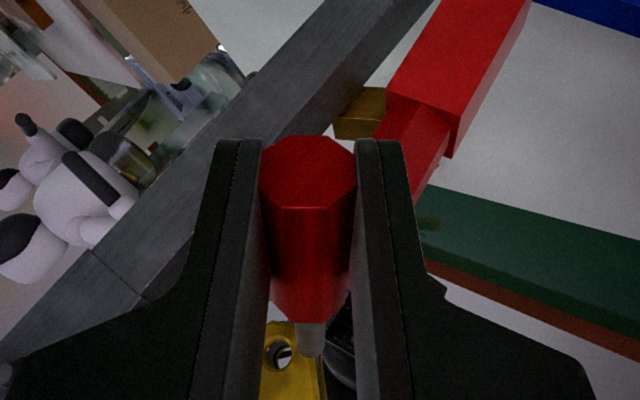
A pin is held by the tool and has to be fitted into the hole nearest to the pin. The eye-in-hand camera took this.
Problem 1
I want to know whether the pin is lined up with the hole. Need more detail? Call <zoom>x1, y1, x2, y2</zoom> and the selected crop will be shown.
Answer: <zoom>240, 250, 390, 400</zoom>
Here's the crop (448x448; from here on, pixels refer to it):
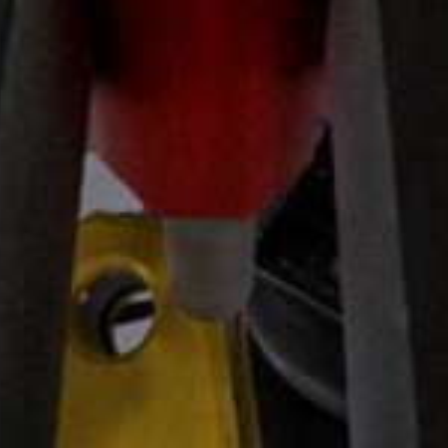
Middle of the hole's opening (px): (110, 309)
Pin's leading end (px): (211, 293)
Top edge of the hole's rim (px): (112, 263)
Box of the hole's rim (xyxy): [67, 264, 153, 355]
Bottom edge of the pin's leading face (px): (210, 331)
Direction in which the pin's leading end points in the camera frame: [-0.01, 0.64, 0.77]
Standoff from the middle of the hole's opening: 2.7 mm
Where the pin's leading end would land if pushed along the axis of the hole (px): (216, 299)

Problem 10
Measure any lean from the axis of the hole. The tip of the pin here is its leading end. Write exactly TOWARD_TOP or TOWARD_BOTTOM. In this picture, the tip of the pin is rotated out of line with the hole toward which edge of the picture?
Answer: TOWARD_BOTTOM

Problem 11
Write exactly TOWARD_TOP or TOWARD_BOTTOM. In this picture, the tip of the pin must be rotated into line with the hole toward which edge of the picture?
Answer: TOWARD_TOP

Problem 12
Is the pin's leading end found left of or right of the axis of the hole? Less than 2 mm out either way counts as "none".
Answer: Right

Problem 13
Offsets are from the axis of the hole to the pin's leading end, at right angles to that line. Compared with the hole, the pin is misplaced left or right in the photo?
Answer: Right

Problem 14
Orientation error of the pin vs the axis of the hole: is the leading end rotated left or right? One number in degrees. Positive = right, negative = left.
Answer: -8
